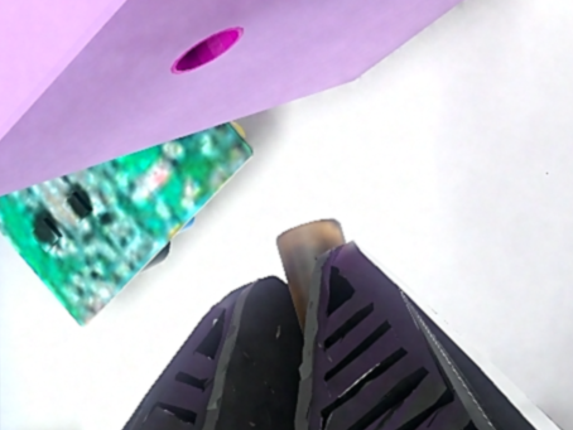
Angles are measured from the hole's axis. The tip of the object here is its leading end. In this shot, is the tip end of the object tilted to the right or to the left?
It's tilted to the right.

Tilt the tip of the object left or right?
Left

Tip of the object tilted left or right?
Right

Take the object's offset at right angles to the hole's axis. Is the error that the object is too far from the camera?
No

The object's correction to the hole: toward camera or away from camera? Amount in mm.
Away from camera, 2.3 mm.

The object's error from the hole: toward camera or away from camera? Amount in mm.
Toward camera, 2.3 mm.

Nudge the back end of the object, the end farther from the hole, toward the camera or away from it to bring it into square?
Away from it

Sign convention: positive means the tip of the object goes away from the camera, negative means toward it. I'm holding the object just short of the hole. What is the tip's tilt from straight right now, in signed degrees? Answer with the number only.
12
